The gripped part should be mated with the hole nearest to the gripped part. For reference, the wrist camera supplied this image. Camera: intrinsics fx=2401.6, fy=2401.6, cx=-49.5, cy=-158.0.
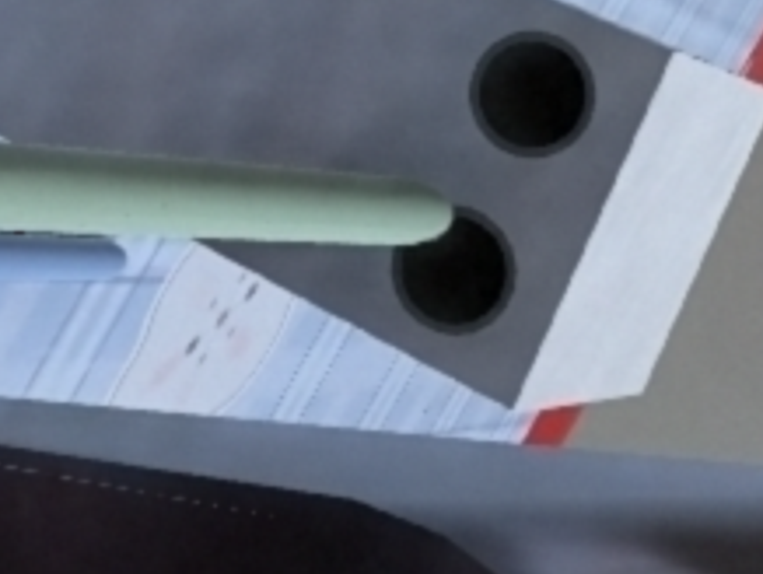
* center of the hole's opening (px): [452, 269]
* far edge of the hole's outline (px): [400, 266]
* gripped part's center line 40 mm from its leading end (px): [108, 192]
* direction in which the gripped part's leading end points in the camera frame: [0.72, 0.14, 0.68]
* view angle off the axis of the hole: 17 degrees
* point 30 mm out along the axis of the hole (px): [326, 266]
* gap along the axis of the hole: 2 mm
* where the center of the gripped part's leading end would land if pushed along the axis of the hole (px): [453, 214]
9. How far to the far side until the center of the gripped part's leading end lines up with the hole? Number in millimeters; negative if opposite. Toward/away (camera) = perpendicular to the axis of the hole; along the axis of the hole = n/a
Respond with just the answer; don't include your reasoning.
0
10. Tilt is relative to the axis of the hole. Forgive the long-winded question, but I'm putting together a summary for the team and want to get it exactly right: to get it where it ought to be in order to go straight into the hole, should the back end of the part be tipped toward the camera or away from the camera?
Toward
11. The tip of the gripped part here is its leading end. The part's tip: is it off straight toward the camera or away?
Toward, by 18°.
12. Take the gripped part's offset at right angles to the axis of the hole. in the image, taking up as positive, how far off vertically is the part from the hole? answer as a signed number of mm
+4 mm
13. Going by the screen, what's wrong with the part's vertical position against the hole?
It's high
